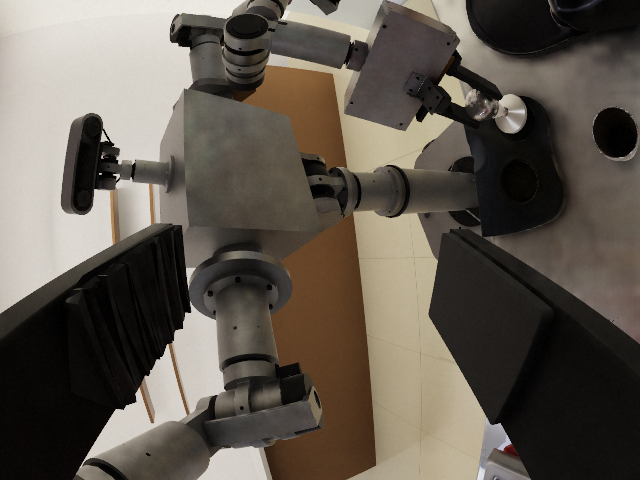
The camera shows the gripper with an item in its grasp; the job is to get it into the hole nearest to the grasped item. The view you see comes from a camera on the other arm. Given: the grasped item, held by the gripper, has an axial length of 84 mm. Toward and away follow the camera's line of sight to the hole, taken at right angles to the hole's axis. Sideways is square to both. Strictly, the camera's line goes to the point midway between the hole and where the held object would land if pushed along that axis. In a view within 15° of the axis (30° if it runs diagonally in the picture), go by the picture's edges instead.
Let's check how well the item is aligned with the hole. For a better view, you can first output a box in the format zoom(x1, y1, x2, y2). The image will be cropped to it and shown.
zoom(450, 50, 550, 150)
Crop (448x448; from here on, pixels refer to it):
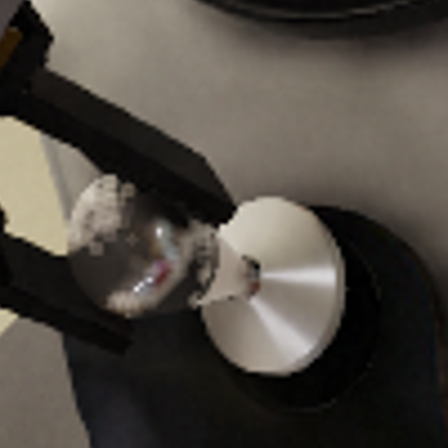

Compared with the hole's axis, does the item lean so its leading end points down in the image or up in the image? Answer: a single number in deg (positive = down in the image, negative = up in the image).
-3.9

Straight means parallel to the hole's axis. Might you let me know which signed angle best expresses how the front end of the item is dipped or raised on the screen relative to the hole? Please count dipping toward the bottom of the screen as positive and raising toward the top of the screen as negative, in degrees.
-3.9°

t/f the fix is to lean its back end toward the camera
true

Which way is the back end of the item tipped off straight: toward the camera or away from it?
The back end is tipped away from the camera.

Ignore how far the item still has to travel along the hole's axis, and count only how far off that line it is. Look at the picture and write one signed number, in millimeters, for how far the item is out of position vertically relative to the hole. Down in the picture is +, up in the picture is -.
-6 mm
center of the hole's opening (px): [291, 314]
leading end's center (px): [274, 288]
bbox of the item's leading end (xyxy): [207, 202, 346, 375]
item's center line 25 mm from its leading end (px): [230, 273]
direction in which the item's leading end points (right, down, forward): [0.95, -0.09, 0.31]

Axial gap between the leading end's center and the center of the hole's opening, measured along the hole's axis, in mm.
Can't tell exactly at this size: roughly 0 to 25 mm. A closer look would help.
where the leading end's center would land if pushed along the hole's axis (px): [288, 294]
